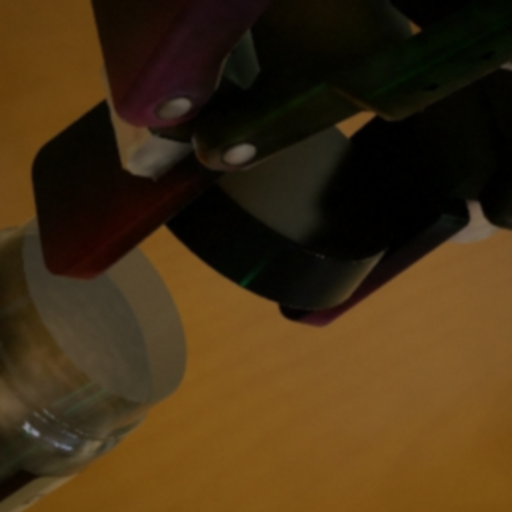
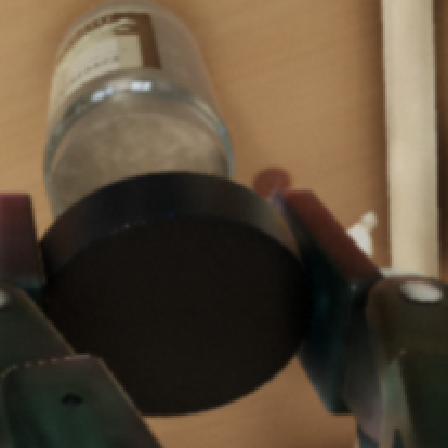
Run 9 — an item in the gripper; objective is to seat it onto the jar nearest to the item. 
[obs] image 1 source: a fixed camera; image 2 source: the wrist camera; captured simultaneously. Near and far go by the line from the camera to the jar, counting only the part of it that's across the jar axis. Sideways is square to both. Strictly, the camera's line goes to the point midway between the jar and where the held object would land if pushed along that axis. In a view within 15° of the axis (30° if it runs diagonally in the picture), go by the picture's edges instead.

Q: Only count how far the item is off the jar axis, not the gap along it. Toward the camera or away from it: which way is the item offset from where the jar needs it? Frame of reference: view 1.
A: Toward
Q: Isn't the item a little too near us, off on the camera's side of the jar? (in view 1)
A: Yes
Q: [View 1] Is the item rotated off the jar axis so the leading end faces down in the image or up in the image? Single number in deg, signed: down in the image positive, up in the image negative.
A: 13.9
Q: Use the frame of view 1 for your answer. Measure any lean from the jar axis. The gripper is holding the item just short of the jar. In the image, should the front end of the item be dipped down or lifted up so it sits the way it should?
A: up
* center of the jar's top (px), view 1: (106, 303)
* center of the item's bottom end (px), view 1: (240, 206)
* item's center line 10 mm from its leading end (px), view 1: (277, 160)
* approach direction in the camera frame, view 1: [-0.70, 0.48, 0.53]
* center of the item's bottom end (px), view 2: (161, 277)
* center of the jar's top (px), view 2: (141, 198)
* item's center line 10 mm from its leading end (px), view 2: (171, 322)
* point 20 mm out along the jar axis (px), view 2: (146, 247)
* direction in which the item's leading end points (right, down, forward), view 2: [0.00, -0.55, 0.84]
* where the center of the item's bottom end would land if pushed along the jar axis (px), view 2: (150, 195)
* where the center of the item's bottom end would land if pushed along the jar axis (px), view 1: (99, 304)
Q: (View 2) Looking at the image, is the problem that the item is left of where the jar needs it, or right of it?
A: It's right of it.
